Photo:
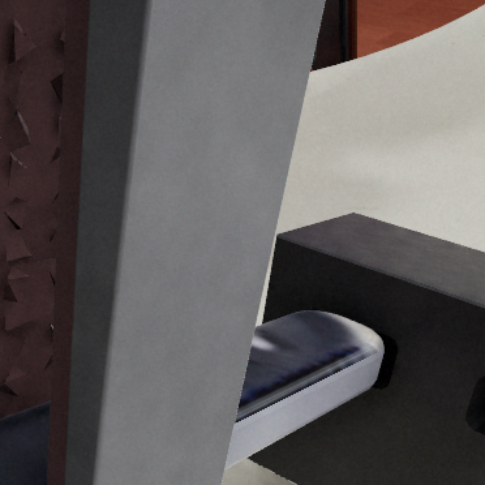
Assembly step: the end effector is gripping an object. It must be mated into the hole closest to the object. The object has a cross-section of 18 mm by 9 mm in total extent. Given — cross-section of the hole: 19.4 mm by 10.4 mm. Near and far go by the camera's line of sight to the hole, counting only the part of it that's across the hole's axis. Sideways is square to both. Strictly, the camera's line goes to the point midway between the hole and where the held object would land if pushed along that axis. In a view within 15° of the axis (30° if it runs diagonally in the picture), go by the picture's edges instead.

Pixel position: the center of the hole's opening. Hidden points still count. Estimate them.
(346, 348)
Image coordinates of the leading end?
(350, 341)
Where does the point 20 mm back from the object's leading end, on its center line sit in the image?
(286, 370)
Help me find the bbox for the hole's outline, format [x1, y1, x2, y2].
[297, 304, 400, 393]
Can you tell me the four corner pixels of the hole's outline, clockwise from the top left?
(306, 304), (400, 340), (386, 393), (297, 354)
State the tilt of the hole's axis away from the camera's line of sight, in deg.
33
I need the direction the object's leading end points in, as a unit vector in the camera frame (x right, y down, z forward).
[0.63, -0.28, 0.73]
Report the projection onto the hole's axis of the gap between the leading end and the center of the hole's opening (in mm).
3
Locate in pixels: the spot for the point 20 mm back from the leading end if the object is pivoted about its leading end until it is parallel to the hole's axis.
(288, 374)
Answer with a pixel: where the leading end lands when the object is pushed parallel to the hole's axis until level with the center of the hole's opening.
(357, 337)
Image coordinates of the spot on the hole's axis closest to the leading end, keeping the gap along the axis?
(339, 351)
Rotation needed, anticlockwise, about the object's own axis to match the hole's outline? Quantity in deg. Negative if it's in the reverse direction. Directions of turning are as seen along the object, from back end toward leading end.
1
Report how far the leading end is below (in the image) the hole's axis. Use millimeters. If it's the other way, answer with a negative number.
-1
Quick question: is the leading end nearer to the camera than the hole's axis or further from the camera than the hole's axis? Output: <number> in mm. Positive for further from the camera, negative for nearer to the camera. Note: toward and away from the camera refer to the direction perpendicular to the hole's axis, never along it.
-3
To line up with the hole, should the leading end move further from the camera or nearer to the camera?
Further
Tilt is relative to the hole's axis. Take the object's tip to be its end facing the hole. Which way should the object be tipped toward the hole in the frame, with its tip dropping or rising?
rising
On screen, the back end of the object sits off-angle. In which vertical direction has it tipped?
Up
